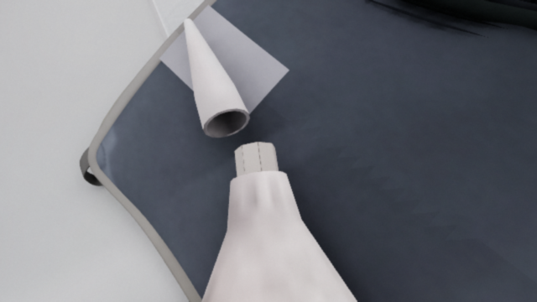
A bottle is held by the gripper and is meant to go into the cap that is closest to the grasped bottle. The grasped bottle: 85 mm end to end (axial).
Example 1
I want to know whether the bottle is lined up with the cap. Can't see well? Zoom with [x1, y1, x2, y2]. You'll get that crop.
[120, 10, 410, 300]
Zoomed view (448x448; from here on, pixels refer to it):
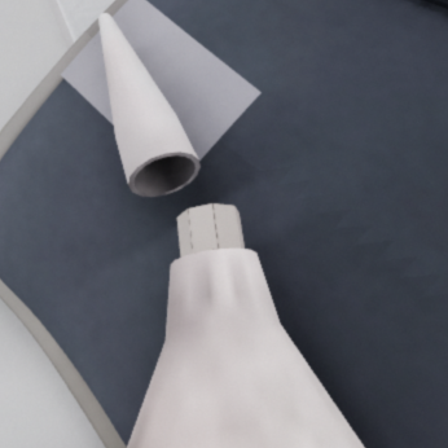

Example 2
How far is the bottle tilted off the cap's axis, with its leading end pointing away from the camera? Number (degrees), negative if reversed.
-4

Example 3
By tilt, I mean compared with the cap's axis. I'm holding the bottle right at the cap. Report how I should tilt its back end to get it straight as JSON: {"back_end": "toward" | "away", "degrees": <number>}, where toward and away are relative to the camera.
{"back_end": "toward", "degrees": 4}

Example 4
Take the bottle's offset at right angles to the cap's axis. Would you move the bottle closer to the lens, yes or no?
No

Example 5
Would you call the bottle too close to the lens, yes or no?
Yes

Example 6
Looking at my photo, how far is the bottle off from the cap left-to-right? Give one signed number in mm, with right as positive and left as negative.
+5.1 mm

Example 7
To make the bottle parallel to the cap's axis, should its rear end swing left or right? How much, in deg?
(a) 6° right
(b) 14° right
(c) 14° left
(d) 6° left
b

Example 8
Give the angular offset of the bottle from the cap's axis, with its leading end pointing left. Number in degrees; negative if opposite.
-14
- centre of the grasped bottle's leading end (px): [208, 215]
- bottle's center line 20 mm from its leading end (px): [222, 323]
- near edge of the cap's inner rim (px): [157, 159]
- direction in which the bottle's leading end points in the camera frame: [-0.14, -0.93, 0.33]
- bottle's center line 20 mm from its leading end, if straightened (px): [250, 314]
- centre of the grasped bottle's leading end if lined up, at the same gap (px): [187, 232]
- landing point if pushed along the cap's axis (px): [184, 157]
